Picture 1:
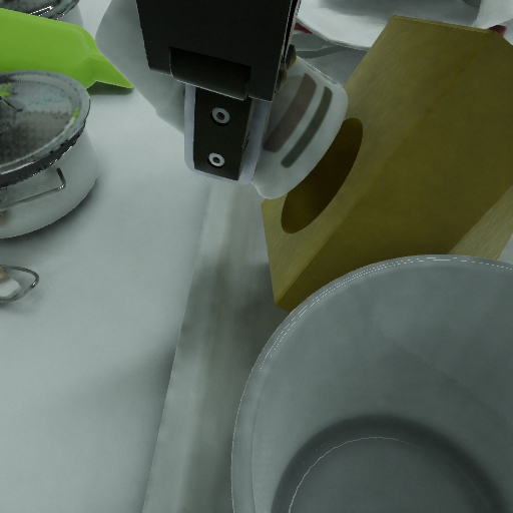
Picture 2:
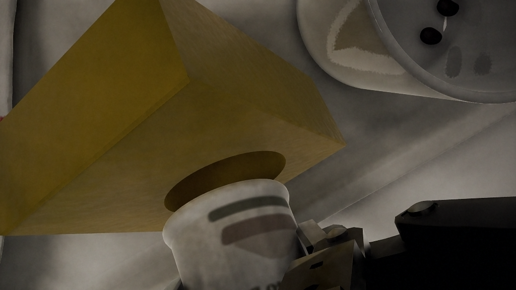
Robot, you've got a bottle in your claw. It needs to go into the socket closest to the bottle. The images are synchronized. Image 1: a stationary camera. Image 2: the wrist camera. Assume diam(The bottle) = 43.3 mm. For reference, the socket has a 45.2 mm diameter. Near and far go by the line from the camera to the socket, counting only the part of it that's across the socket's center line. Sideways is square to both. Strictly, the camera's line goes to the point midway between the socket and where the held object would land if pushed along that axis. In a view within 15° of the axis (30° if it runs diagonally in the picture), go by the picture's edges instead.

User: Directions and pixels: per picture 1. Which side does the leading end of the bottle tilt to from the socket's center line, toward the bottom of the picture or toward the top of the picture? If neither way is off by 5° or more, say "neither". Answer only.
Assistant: neither

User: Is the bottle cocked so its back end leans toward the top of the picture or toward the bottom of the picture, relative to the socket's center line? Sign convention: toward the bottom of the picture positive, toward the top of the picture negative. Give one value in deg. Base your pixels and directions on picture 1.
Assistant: -4

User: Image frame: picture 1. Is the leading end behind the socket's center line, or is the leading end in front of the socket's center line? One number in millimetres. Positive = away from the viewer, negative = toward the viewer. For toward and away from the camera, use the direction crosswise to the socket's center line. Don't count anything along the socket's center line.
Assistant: -0.4

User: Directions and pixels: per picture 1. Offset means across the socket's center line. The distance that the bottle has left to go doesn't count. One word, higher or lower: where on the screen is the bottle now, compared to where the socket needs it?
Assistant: higher

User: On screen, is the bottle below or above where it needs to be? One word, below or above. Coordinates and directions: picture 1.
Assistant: above

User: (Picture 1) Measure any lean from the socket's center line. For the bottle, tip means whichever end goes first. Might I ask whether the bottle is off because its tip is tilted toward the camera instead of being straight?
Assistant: No

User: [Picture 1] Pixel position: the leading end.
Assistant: [302, 145]

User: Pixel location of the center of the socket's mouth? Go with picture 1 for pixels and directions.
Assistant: [318, 175]

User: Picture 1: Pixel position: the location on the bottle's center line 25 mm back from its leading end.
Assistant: [242, 99]

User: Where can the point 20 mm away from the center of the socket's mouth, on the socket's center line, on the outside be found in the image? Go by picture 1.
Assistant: [270, 145]

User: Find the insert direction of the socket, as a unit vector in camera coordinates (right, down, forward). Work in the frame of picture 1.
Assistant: [0.84, 0.45, 0.31]

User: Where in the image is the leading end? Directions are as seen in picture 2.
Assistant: [226, 212]

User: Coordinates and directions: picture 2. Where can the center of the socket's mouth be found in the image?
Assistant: [227, 184]

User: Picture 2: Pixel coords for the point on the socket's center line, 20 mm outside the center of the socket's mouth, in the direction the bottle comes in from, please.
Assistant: [247, 237]

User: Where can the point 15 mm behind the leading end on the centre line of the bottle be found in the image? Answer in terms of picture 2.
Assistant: [241, 254]

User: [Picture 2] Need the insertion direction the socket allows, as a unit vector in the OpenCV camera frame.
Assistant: [-0.37, -0.84, 0.39]

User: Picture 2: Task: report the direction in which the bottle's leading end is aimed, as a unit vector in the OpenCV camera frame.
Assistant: [-0.36, -0.81, 0.47]

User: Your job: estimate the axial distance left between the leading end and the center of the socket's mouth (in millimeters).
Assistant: 10.9

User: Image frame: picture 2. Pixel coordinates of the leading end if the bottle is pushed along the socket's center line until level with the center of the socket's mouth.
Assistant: [215, 184]

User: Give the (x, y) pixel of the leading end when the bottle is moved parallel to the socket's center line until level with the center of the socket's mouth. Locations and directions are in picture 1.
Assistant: [328, 161]

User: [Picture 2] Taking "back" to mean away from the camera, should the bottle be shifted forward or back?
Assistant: back

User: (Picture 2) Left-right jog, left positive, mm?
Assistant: -3.6 mm

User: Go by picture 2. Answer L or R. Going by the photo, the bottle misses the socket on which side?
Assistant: L
